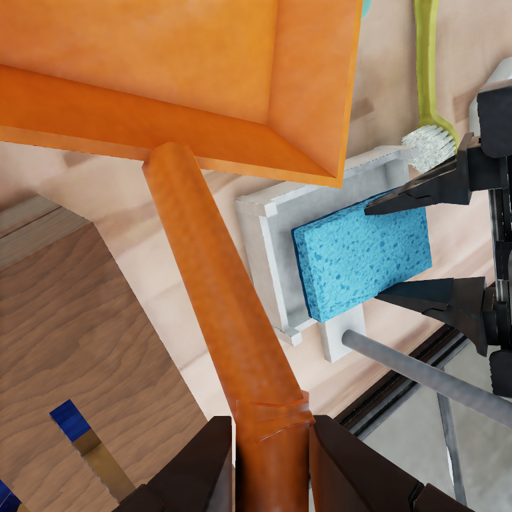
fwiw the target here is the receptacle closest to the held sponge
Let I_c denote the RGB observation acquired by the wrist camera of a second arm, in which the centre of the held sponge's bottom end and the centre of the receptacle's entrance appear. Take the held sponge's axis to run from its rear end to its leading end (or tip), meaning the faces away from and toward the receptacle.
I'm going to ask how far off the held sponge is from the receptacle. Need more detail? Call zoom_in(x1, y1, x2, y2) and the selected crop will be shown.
zoom_in(150, 70, 440, 360)
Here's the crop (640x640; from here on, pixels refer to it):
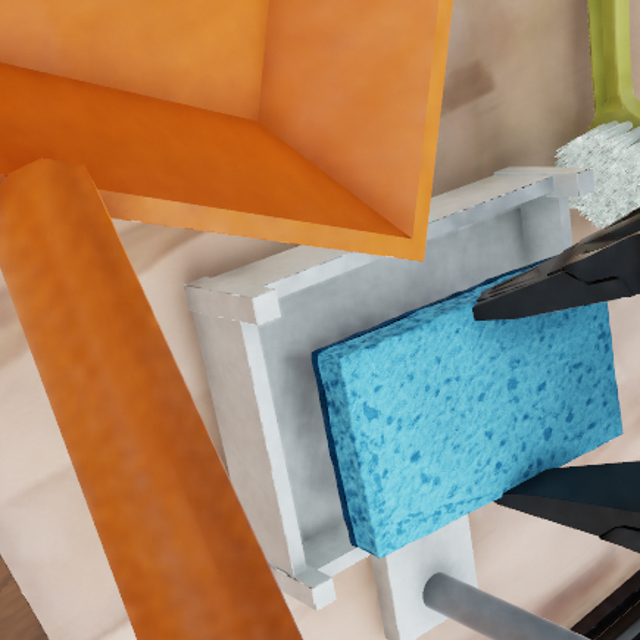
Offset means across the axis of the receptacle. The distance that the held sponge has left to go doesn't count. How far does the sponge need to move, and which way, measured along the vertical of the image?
3.9 mm toward the top
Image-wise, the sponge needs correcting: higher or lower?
Higher
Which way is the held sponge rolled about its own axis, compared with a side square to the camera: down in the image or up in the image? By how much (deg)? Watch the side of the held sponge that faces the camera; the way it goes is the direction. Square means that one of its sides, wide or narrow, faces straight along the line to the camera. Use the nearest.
down, 30°
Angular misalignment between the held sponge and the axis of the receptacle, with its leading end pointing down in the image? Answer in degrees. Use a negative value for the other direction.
1
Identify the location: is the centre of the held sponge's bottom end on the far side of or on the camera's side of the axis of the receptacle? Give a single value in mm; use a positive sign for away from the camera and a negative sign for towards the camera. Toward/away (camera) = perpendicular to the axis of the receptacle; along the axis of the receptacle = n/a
3.3
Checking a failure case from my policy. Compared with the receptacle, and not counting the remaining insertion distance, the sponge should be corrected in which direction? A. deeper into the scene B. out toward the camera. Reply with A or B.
B
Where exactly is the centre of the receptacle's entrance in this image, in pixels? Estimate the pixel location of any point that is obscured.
[438, 374]
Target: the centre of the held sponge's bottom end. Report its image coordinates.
[460, 392]
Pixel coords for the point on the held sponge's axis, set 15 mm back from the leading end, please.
[494, 399]
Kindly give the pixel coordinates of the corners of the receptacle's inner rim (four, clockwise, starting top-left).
[252, 307], [558, 188], [579, 425], [307, 576]
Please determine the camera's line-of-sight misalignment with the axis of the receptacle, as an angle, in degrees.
46°
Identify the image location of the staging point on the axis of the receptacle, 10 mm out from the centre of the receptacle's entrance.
[461, 379]
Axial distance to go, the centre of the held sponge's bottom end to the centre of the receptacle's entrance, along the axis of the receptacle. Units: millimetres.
8.2 mm
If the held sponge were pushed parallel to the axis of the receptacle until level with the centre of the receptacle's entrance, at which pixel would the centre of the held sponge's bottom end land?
[442, 387]
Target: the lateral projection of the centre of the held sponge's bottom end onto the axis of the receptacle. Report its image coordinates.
[456, 378]
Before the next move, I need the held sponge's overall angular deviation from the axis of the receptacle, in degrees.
5°
